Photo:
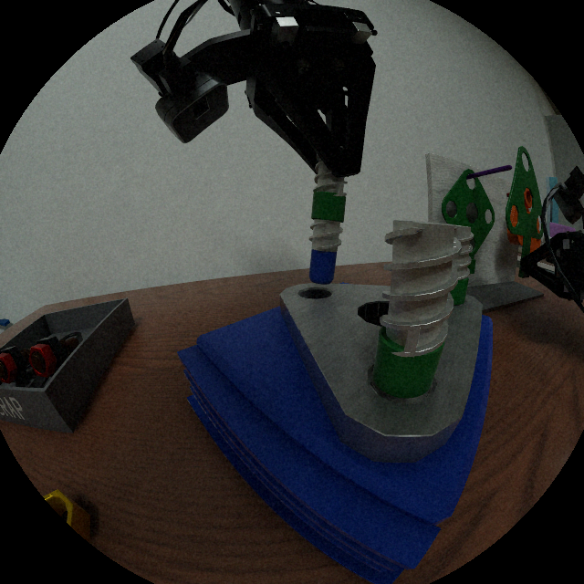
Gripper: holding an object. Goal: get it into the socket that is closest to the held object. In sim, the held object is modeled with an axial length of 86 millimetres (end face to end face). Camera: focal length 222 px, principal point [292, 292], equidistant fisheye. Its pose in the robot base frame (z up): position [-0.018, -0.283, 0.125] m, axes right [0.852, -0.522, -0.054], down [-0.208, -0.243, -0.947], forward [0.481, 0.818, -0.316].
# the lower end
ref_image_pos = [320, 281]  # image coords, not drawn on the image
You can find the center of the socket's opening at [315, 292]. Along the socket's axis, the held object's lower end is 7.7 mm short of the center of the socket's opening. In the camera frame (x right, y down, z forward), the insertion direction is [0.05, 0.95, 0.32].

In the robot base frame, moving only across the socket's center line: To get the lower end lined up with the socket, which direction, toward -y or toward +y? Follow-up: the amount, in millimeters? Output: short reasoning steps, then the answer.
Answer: Move to the right ≈ -3.3 mm, along [0.79, -0.61, 0.00]
Move further from the camera ≈ 1.6 mm, along [0.61, 0.79, 0.00]
y: -3.3 × -0.61 + 1.6 × 0.79 = 3.3 mm
Final answer: +y, 3.3 mm
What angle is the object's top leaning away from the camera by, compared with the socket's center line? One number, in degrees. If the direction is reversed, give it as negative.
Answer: +2
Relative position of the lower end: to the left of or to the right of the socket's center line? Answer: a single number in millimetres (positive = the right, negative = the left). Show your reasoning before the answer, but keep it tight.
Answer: Lower end at [320, 281], socket at [315, 292]
Gap along the axis ≈ 7.7 mm
Pushed straight in, it lands at [320, 293]
Its miss has a component of 5.1 px to the right
Scale that way ≈ 1.54 px/mm
Offset = 5.1 / 1.54 = 3.3 mm
Final answer: +3.3
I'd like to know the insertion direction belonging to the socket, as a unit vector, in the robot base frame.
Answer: [0.00, 0.00, -1.00]
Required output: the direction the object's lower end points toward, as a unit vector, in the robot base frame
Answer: [-0.13, 0.05, -0.99]
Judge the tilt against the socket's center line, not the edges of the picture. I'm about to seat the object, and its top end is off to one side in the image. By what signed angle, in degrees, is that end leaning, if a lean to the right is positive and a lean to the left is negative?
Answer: 8°
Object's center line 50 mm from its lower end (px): [329, 202]
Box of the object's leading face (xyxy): [309, 279, 331, 284]
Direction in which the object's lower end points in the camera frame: [-0.08, 0.95, 0.29]
